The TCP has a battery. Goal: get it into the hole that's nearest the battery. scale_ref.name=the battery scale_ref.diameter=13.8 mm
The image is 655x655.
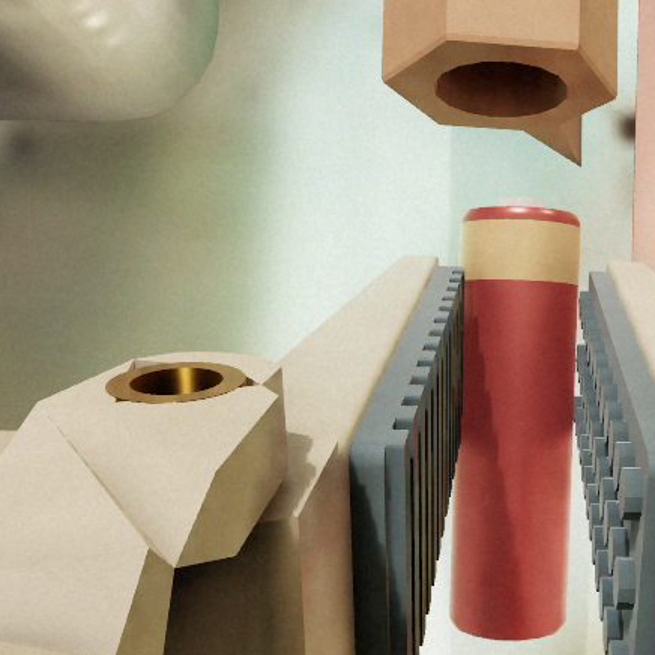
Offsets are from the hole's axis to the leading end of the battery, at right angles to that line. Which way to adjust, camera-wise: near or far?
Near.

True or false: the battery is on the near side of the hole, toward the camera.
False

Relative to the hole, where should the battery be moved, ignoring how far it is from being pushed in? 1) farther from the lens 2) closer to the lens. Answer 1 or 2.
2

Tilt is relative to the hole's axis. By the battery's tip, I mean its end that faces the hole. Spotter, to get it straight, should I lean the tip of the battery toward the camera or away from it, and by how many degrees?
Away from the camera, 8°

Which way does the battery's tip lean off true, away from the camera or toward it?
Toward

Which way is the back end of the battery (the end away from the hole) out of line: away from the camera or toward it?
Away from the camera

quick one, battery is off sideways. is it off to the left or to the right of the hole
to the right

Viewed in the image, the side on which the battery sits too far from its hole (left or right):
Right

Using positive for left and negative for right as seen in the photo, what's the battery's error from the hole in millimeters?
-2.5 mm
